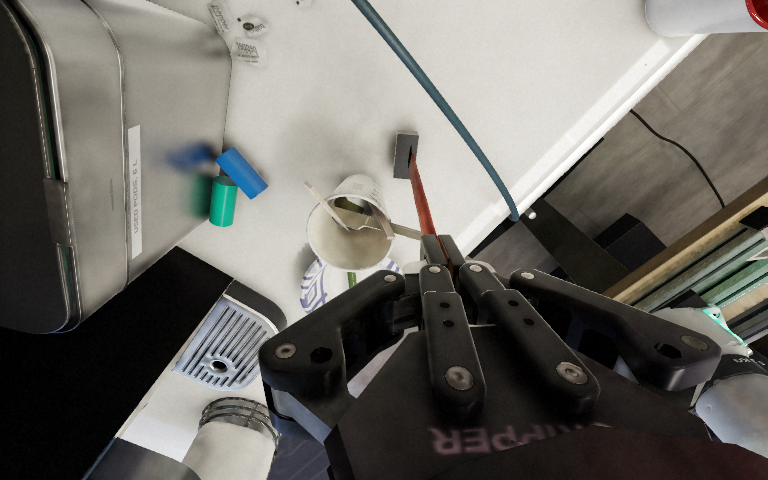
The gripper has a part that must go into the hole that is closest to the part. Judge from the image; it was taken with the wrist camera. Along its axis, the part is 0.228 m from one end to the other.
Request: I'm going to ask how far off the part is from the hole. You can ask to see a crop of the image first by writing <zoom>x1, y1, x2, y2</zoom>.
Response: <zoom>360, 110, 460, 210</zoom>
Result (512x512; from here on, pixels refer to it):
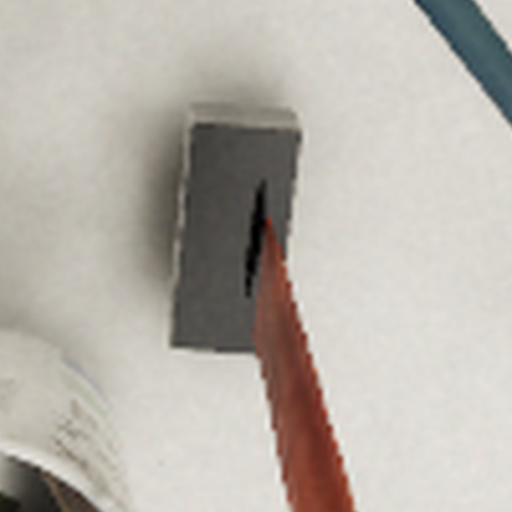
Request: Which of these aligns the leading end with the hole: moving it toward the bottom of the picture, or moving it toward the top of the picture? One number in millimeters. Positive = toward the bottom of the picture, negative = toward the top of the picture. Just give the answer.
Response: -1.6
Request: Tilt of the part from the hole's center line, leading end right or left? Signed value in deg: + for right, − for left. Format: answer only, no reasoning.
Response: -1
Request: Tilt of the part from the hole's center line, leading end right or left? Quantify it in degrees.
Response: Left, 1°
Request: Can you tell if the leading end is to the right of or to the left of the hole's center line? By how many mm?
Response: 0.0 mm
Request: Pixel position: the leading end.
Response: [261, 275]
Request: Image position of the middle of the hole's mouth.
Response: [255, 241]
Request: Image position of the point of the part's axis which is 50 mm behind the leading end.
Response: [277, 342]
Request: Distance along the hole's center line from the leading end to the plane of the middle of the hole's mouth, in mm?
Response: Unclear from nearly end-on: about 11 to 50 mm. A look from the side would settle it.
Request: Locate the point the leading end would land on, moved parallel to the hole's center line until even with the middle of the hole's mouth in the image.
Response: [255, 248]
